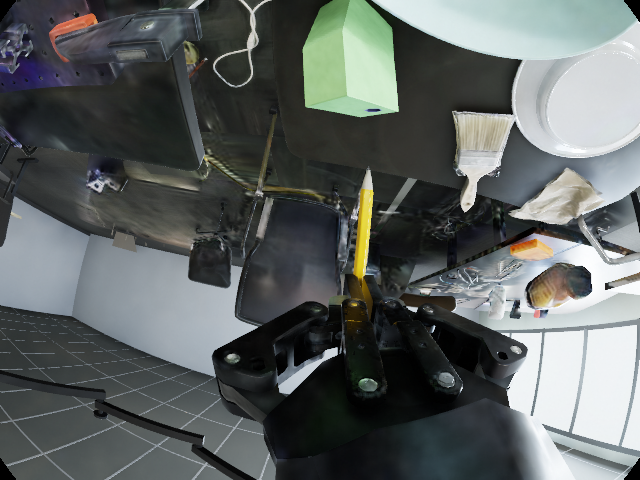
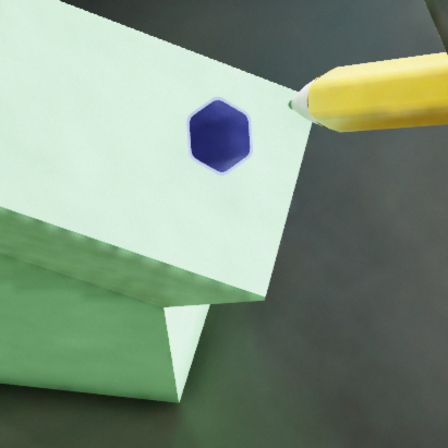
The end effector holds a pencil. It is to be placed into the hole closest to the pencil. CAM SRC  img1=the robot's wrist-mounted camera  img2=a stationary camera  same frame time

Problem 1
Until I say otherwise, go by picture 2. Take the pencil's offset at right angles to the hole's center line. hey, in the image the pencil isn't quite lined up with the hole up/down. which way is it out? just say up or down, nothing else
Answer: up

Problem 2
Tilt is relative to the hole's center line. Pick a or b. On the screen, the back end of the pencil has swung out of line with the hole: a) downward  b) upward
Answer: a

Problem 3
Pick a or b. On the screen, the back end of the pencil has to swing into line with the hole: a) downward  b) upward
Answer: b

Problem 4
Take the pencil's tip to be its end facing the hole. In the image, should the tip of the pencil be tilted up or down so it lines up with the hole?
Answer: down

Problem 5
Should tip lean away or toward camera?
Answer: toward

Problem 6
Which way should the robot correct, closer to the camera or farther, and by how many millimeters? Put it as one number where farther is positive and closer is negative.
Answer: +5.4 mm

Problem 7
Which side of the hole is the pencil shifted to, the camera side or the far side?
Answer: The camera side, 5.4 mm.

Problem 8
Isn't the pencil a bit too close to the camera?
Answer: Yes
